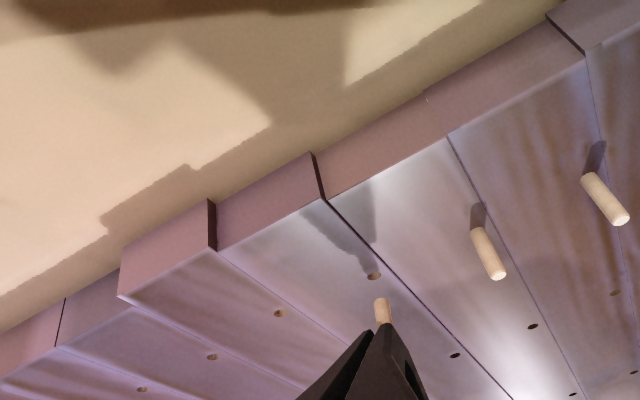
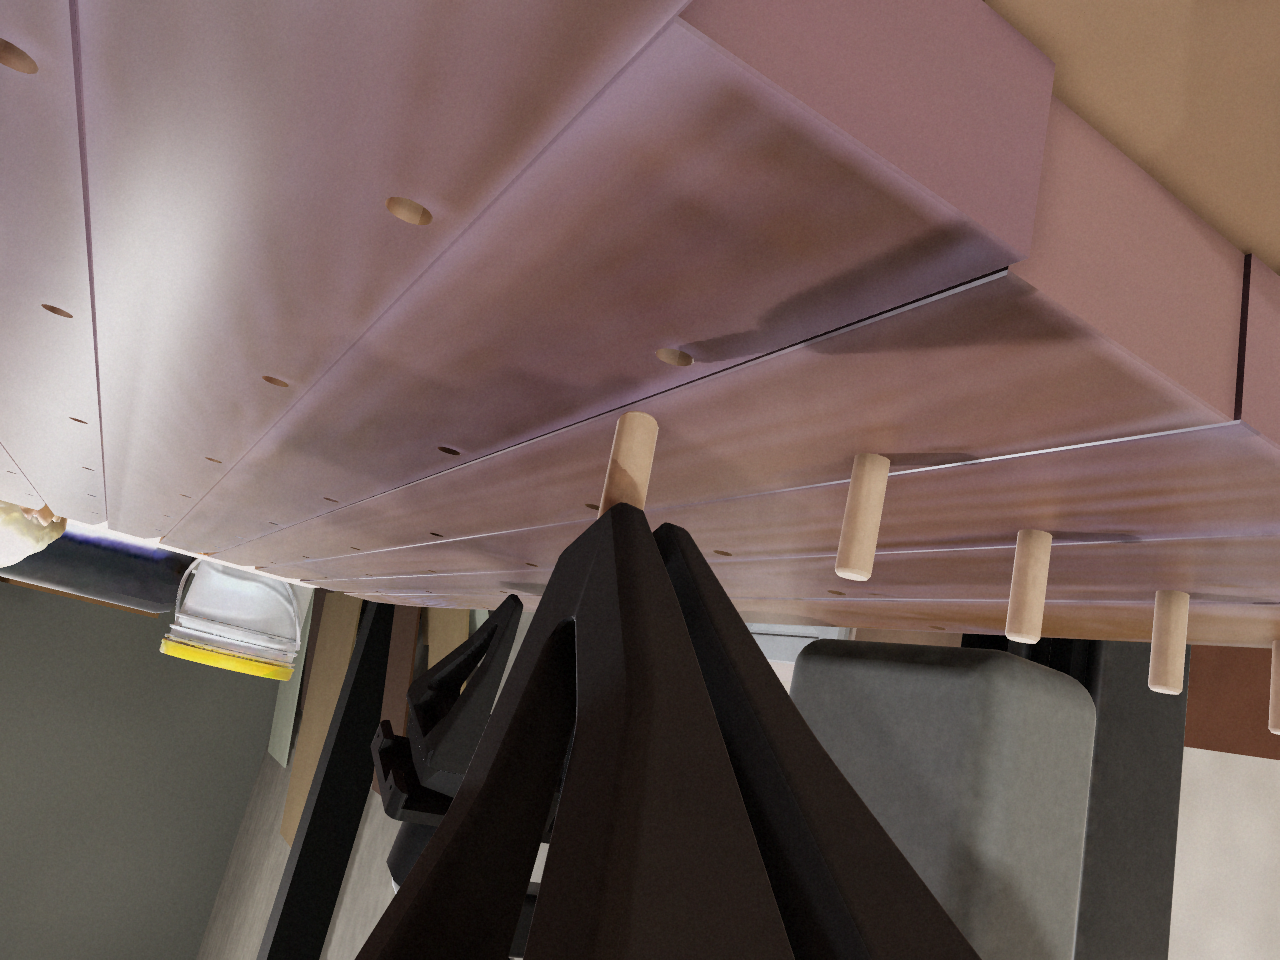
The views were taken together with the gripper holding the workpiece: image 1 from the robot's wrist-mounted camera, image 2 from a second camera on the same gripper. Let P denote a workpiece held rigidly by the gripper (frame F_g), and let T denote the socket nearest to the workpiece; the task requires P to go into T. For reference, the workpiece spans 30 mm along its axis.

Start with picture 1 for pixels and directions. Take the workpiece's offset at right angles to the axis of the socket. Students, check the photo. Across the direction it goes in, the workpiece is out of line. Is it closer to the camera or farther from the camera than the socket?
Farther
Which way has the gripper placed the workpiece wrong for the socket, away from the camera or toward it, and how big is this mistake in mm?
Away from the camera, 3.6 mm.
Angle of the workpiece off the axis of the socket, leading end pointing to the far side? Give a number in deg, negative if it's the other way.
10
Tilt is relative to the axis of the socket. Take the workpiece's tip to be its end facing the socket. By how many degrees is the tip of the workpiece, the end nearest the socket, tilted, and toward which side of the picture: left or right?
6° to the right
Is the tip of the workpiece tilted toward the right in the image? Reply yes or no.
yes
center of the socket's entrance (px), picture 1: x=374, y=276
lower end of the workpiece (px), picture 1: x=381, y=301
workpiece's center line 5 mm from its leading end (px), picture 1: x=382, y=312
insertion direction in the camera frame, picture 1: [-0.17, -0.71, 0.68]
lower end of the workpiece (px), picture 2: x=639, y=419
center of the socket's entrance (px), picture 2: x=674, y=357
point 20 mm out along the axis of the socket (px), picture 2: x=641, y=495
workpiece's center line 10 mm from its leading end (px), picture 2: x=626, y=484
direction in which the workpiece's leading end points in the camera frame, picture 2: [0.17, -0.89, 0.43]
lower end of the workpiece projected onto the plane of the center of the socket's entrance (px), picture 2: x=654, y=359
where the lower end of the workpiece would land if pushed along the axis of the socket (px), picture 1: x=374, y=281
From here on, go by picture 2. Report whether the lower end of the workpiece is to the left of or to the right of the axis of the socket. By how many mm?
left, 2.7 mm
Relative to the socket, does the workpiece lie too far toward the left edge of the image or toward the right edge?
It lies too far toward the left edge.
